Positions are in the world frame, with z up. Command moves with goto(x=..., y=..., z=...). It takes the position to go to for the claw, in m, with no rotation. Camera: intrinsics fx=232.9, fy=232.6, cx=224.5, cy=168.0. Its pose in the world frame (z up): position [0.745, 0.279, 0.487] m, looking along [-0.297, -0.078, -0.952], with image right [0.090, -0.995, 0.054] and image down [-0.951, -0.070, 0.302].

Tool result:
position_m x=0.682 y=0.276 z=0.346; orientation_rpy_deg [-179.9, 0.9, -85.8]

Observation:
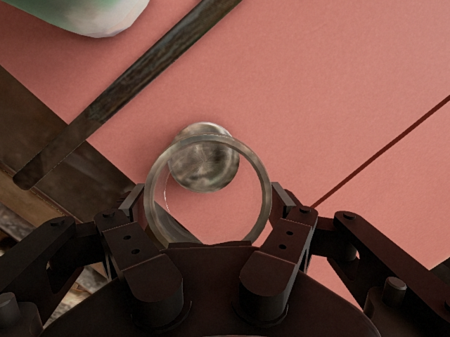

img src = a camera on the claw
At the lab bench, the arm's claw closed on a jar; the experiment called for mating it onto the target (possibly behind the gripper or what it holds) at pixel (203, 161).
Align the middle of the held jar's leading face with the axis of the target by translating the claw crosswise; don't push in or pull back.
goto(x=0.693, y=0.283, z=0.346)
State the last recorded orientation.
[-179.9, 0.9, -85.8]
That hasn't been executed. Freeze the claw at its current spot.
goto(x=0.682, y=0.276, z=0.346)
